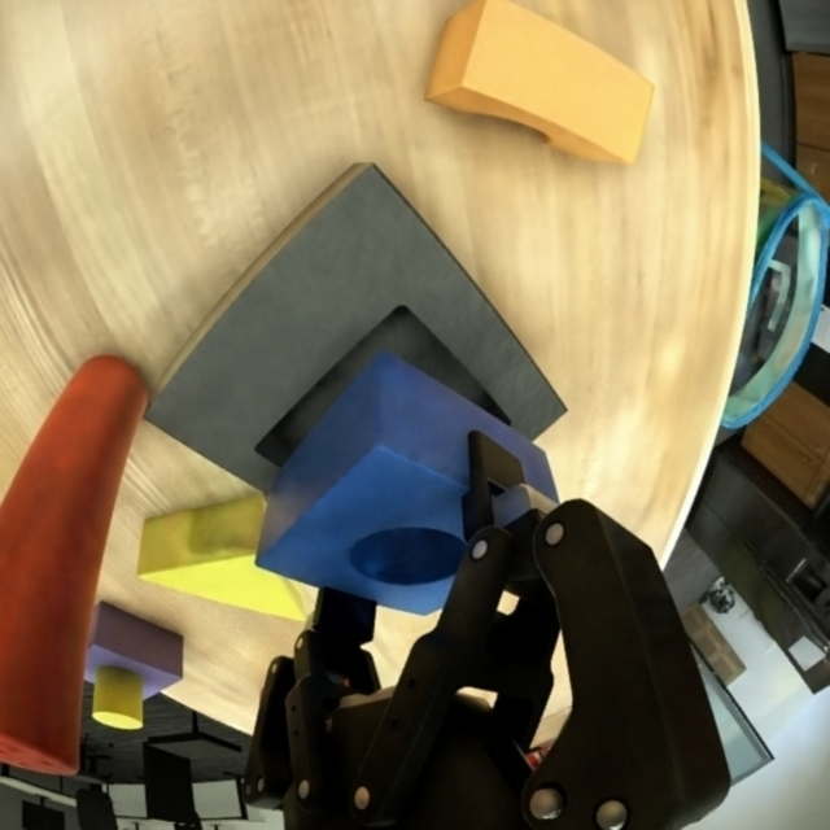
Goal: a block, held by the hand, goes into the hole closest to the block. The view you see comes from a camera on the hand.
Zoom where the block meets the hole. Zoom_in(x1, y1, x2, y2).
zoom_in(170, 190, 640, 660)
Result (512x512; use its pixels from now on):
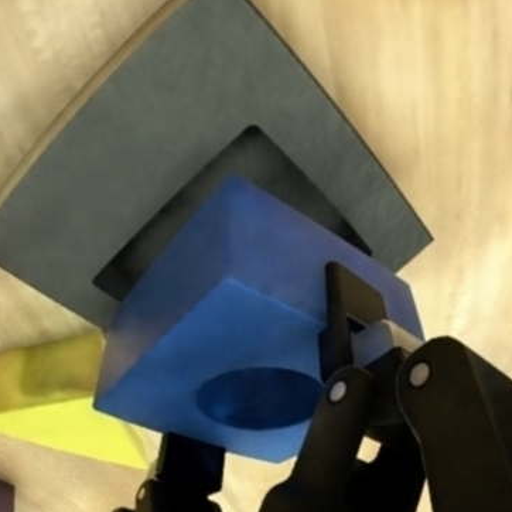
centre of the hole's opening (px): [242, 267]
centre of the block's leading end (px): [258, 303]
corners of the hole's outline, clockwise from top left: [88, 282], [253, 119], [376, 253], [236, 370]
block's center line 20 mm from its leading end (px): [259, 352]
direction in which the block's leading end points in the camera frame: [-0.03, -0.67, 0.74]
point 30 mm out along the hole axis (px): [266, 322]
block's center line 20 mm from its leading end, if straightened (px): [276, 344]
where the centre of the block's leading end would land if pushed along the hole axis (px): [244, 268]
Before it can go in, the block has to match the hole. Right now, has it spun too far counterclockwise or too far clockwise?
counterclockwise
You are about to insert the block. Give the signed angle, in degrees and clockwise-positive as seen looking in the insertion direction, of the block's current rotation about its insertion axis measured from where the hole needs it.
-13°
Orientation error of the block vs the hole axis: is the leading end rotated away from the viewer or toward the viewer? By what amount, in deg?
4° toward
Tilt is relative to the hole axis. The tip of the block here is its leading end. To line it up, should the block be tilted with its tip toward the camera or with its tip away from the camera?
Tilt it 4° with its tip away from the camera.
